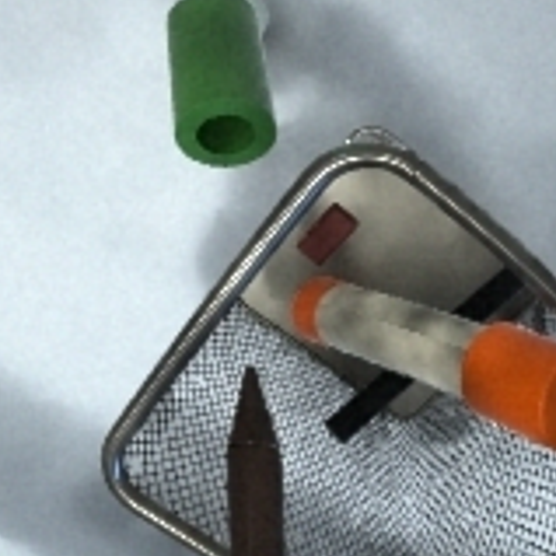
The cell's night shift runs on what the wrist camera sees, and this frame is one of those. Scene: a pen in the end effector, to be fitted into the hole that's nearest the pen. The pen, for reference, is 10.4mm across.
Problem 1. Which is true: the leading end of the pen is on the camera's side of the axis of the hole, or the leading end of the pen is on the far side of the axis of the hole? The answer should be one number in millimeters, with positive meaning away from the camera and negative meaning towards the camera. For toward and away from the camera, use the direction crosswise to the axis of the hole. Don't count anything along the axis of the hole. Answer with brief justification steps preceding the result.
Leading end at [250, 367], hole at [226, 135]
Gap along the axis ≈ 62.7 mm
Pushed straight in, it lands at [227, 139]
Its miss has a component of 4.0 px away from the camera
Scale that way ≈ 3.06 px/mm
Offset = 4.0 / 3.06 = 1.3 mm
Answer: 1.3
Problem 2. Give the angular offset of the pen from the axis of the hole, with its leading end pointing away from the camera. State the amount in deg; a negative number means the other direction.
-12
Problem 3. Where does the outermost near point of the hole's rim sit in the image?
[223, 114]
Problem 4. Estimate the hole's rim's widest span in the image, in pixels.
60
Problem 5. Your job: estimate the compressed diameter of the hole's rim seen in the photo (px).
40
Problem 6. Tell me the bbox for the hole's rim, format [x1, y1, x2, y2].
[195, 114, 256, 154]
